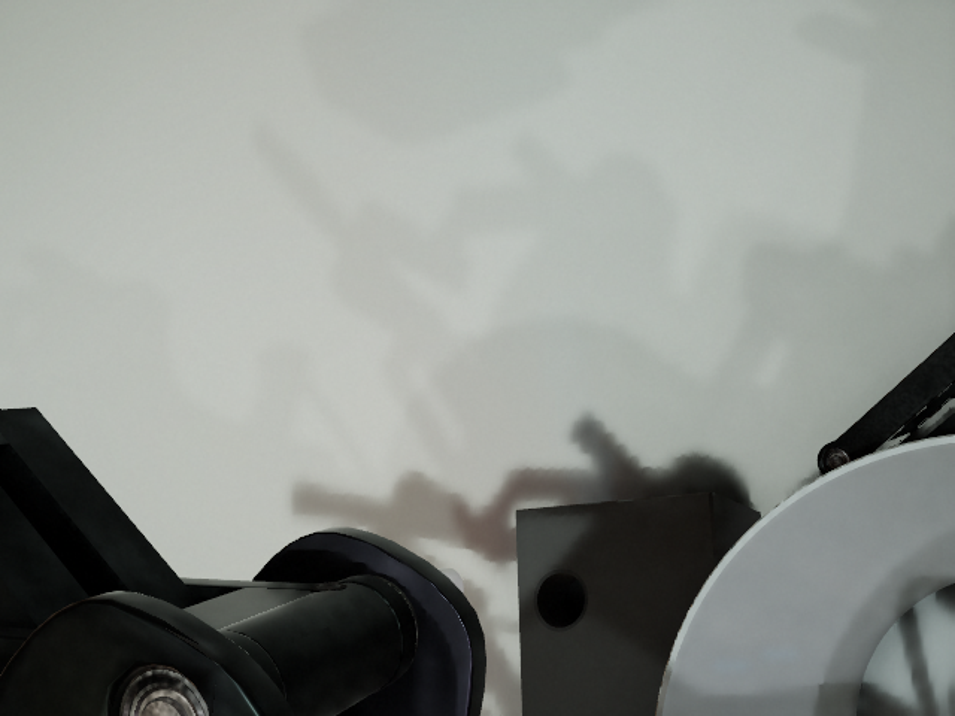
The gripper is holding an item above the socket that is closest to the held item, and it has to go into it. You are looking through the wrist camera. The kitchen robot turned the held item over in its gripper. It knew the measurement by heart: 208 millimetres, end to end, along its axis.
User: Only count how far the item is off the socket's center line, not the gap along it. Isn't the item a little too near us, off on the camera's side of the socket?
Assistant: No
